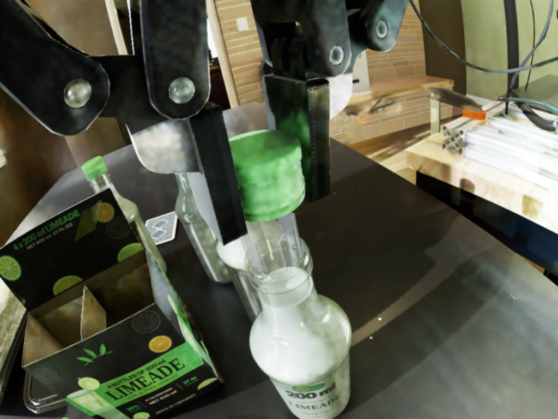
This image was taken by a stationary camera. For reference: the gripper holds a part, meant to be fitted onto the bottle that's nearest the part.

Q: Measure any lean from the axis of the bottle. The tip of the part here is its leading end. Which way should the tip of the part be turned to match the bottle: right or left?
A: Right
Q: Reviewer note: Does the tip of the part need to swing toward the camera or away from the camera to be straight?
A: The tip needs to swing 4° toward the camera.
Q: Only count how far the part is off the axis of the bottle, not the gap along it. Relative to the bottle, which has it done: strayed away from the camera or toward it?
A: toward
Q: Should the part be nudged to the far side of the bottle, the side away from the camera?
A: Yes
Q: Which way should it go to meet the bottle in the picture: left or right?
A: Left
